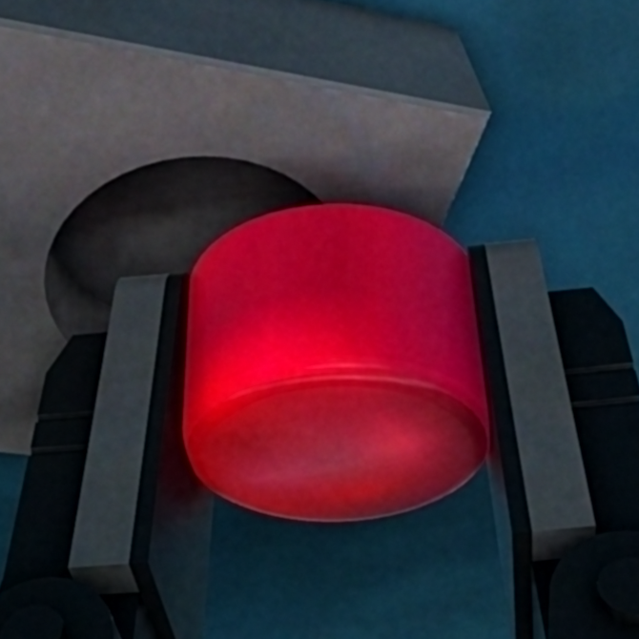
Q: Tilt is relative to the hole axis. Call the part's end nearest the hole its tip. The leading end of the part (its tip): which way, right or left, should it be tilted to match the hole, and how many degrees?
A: Left, 8°

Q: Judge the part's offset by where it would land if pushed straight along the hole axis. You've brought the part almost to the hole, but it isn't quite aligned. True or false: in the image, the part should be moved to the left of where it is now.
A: True

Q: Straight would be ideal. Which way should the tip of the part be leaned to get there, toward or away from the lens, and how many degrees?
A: Away from the lens, 13°

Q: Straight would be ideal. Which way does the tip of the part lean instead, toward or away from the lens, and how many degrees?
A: Toward the lens, 13°

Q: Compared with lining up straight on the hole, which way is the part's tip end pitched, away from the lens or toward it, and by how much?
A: Toward the lens, 13°
